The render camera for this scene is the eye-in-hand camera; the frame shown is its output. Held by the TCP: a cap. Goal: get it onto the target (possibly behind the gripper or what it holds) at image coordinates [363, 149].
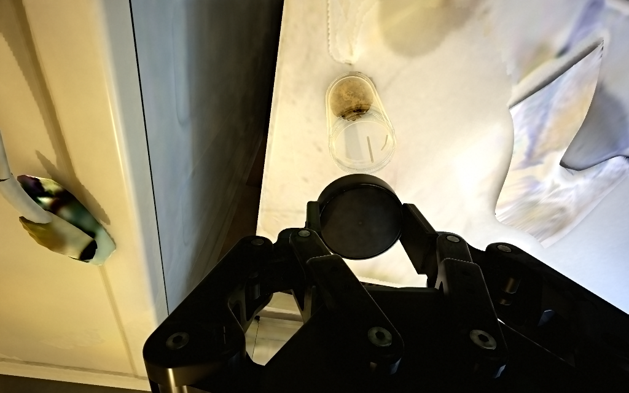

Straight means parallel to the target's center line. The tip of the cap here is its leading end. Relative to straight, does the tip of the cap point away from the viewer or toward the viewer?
away
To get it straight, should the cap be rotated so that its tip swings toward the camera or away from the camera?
Toward the camera
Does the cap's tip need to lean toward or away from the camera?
It needs to lean toward the camera.
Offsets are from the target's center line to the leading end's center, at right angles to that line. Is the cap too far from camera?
Yes
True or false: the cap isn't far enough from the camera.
False
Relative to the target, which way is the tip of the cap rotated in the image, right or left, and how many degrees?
Left, 5 degrees
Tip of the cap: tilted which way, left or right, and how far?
5° to the left
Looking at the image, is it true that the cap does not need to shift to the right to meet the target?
No
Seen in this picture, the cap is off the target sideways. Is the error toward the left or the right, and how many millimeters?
Toward the left, 10.8 mm
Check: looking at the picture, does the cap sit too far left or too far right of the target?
Too far left
